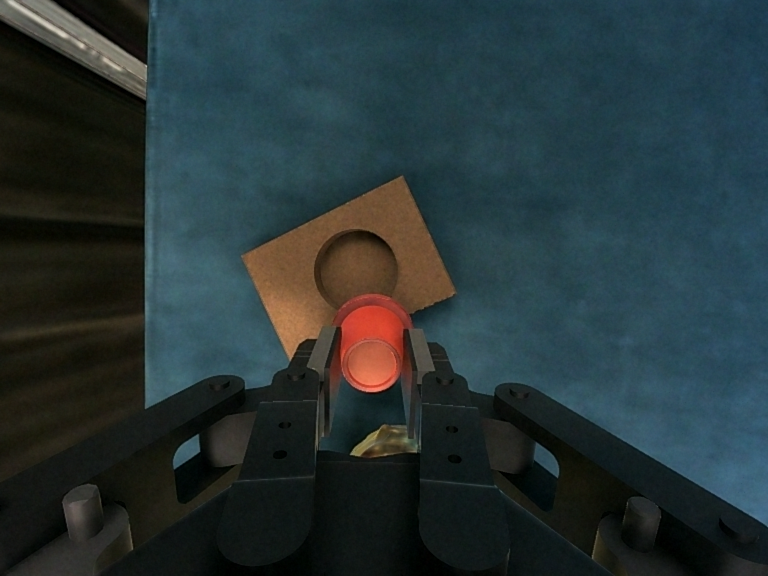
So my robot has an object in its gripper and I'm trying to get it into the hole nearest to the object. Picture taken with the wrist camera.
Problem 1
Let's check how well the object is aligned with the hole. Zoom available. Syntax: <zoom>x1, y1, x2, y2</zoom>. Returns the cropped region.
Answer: <zoom>250, 190, 540, 480</zoom>
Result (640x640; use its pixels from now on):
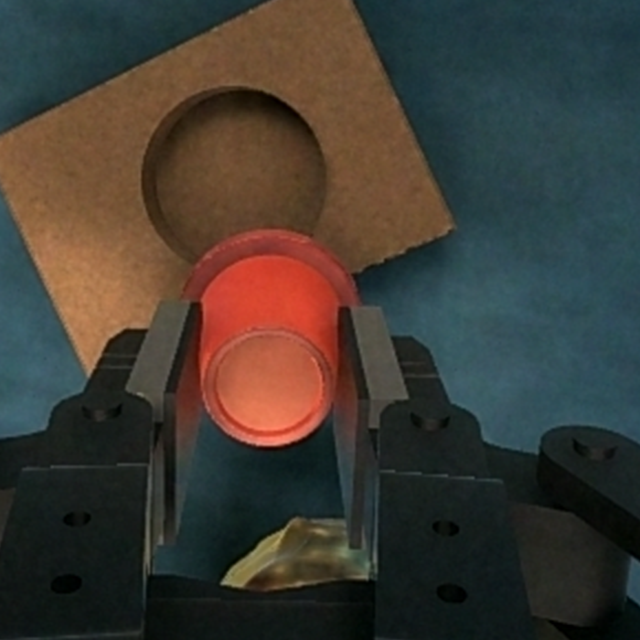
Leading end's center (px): (270, 315)
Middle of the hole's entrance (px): (232, 181)
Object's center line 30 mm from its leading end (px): (268, 385)
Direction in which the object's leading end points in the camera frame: [-0.02, -0.25, 0.97]
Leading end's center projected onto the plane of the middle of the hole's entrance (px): (275, 310)
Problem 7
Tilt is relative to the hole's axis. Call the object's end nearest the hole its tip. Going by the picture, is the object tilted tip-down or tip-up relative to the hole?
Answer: tip-up
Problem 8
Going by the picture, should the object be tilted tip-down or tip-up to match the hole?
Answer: tip-down
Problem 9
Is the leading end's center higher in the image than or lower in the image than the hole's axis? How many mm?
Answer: Lower, 24.4 mm
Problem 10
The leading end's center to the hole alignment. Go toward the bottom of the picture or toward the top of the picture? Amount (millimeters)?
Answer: Up, 24.4 mm
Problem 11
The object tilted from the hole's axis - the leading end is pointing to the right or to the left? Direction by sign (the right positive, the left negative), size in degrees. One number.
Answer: -8
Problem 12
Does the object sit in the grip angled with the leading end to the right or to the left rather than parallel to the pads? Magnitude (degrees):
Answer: 0 degrees
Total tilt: 13 degrees
